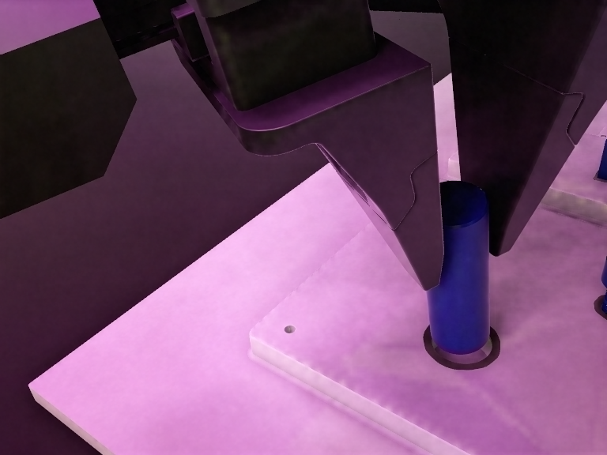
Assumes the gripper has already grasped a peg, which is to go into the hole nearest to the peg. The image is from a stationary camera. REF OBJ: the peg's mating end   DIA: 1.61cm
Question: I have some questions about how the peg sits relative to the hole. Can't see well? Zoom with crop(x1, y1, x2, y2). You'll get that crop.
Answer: crop(280, 130, 600, 450)
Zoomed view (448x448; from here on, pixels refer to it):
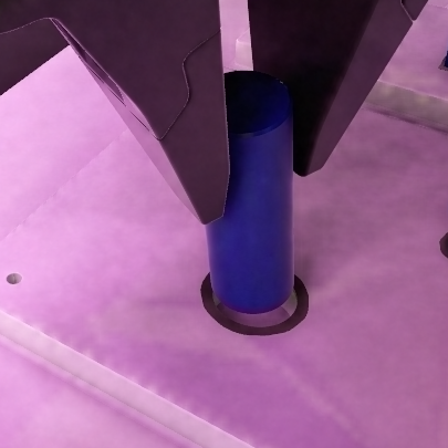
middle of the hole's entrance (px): (254, 295)
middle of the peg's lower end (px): (252, 281)
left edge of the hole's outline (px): (212, 290)
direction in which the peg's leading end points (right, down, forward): [0.20, 0.70, 0.68]
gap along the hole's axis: 7 mm
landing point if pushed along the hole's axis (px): (249, 306)

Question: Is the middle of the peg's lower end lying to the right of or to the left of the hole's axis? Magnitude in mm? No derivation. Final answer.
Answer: left, 1 mm

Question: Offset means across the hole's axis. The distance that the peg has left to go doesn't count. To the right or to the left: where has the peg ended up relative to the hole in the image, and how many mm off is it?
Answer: To the left, 1 mm

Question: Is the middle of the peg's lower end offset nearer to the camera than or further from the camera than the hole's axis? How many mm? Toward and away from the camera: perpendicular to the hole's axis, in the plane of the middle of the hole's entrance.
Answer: nearer, 3 mm

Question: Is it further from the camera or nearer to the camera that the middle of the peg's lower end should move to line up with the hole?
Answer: further

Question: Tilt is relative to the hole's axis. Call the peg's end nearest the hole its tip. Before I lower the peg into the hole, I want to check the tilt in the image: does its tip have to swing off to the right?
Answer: No

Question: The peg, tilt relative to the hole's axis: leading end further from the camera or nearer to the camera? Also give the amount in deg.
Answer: further, 10°

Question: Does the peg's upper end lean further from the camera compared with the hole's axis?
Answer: no
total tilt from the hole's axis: 11°
